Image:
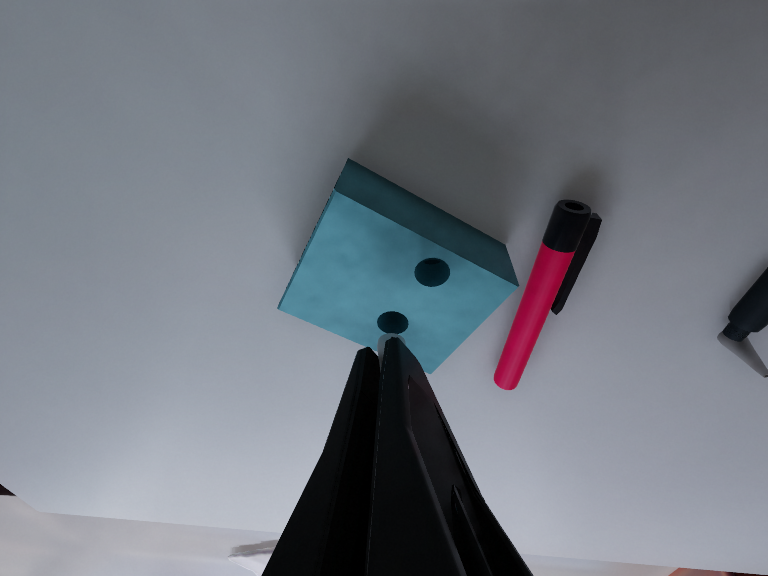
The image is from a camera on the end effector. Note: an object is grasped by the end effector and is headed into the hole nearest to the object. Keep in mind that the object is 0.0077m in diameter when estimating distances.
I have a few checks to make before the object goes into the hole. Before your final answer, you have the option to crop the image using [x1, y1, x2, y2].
[330, 230, 450, 350]
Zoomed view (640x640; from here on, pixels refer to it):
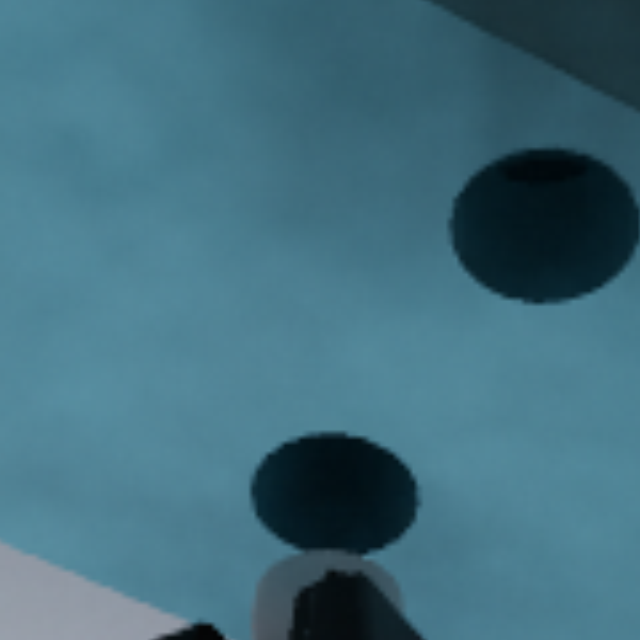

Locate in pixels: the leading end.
[328, 601]

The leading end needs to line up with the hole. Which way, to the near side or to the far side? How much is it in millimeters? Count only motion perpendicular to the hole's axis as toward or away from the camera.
Far side, 4.9 mm

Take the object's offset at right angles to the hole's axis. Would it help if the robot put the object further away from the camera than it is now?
Yes

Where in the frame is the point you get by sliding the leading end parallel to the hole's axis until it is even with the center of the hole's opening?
[343, 434]

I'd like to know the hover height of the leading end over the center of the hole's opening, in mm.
13.1 mm

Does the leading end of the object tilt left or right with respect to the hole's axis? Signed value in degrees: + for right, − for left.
-1

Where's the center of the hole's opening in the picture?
[334, 497]
